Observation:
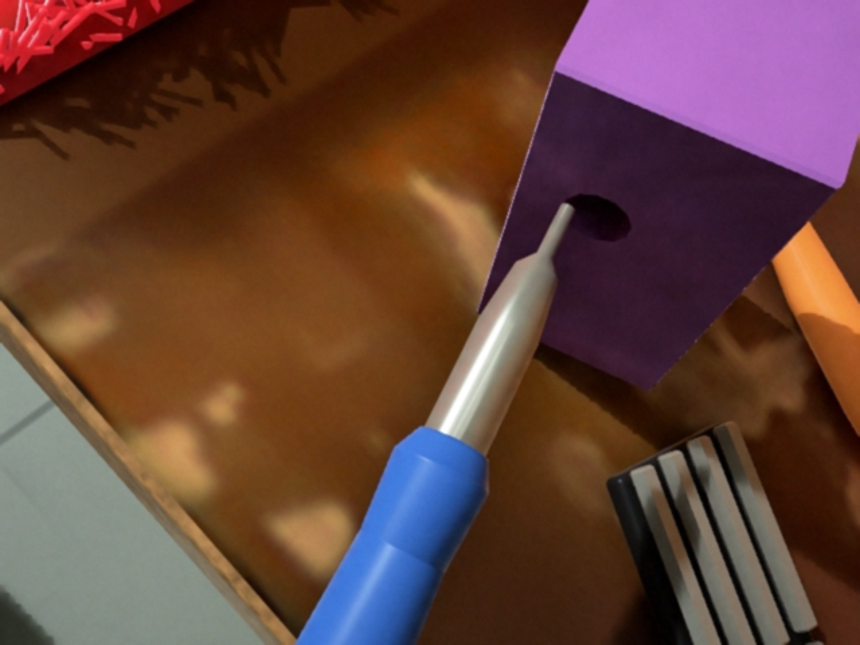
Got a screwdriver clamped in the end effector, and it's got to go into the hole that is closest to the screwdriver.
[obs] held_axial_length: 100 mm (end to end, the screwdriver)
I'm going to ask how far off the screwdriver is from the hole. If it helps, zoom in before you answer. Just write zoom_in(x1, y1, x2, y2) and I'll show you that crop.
zoom_in(300, 0, 750, 450)
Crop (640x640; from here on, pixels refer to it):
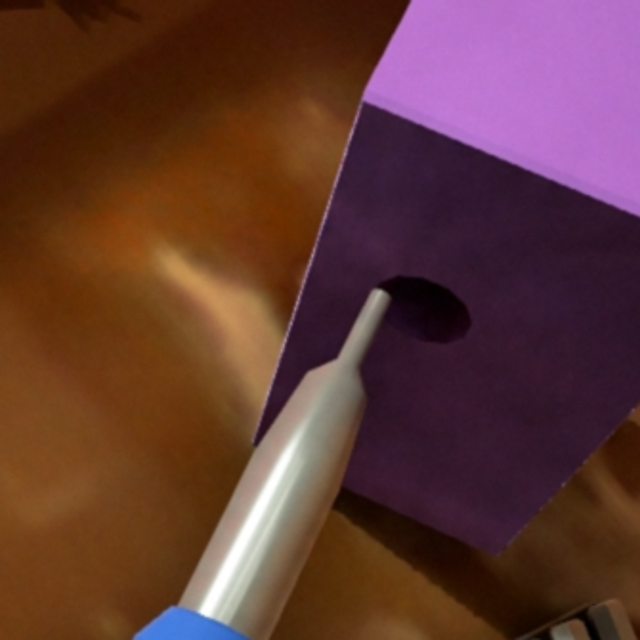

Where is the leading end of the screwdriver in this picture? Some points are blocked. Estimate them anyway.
(381, 295)

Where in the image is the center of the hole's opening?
(421, 310)

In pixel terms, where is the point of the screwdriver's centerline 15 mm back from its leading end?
(295, 474)

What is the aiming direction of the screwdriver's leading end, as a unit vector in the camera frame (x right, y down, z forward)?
[0.44, -0.86, 0.25]

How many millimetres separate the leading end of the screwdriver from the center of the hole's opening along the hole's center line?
2.3 mm

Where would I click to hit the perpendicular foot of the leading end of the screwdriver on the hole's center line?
(411, 333)

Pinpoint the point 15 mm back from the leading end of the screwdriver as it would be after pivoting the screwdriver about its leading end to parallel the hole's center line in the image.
(302, 463)

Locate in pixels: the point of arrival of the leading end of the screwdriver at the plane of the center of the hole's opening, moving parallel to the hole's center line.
(392, 272)

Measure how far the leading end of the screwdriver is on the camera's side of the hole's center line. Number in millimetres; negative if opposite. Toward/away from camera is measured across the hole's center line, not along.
2.9

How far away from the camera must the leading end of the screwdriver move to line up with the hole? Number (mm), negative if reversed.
2.9

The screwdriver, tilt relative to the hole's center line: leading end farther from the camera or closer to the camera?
closer

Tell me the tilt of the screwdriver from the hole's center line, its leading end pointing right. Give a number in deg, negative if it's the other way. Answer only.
1

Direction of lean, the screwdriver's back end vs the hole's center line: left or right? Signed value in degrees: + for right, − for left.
-1
